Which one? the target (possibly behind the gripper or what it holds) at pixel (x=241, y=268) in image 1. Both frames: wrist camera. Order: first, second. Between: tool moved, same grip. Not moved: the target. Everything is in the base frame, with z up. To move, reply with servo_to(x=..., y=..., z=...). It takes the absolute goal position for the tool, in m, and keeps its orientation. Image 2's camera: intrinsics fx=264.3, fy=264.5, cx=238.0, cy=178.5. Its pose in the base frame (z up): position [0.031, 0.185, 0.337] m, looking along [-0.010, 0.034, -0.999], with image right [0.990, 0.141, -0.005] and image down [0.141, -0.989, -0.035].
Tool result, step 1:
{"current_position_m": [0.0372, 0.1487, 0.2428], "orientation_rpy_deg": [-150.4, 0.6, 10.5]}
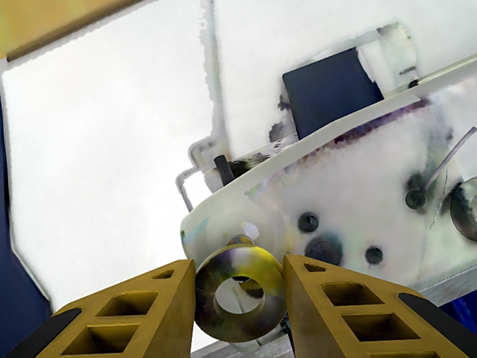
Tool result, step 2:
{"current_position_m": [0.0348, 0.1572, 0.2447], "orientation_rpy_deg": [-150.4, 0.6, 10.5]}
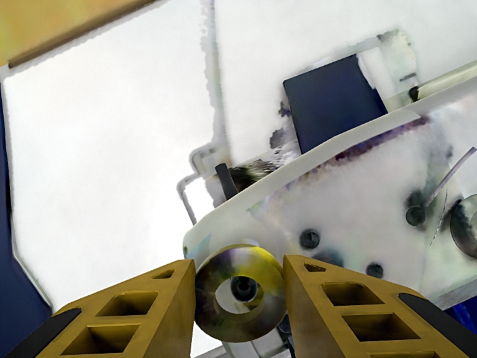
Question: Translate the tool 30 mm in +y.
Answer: servo_to(x=0.0348, y=0.1872, z=0.2447)

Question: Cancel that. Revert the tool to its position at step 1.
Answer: servo_to(x=0.0372, y=0.1487, z=0.2428)
